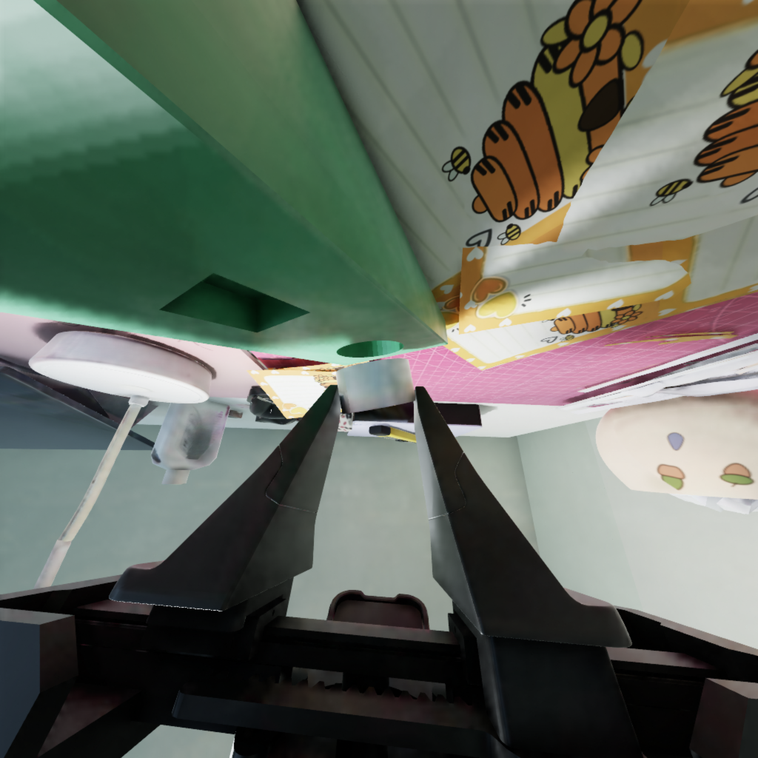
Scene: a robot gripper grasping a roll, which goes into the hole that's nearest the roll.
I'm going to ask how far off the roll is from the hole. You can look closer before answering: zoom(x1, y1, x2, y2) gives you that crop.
zoom(290, 290, 440, 440)
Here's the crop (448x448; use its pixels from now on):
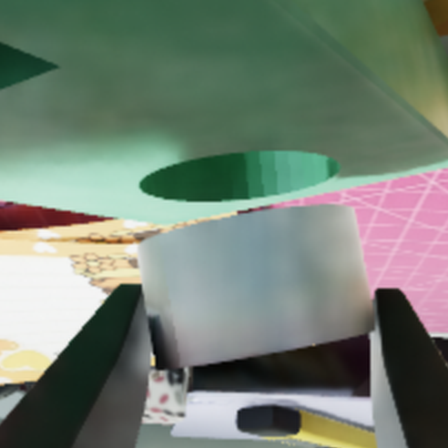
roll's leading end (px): [246, 231]
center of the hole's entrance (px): [240, 179]
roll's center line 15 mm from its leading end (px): [262, 325]
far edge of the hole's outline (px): [242, 200]
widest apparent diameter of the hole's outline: 202 px
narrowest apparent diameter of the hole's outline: 47 px
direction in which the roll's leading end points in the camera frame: [-0.18, -0.98, 0.08]
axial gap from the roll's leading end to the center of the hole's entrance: 10.9 mm
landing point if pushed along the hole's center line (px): [239, 163]
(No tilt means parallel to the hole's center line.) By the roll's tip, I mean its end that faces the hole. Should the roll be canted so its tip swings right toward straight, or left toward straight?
Right
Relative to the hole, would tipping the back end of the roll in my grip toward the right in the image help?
No
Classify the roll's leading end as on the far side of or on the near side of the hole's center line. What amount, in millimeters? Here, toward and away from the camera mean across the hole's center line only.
near side, 10.9 mm
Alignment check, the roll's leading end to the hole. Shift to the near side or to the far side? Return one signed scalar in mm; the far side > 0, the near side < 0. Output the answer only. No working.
10.9
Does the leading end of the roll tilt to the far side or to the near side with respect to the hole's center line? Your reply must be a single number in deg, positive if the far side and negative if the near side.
-0.9
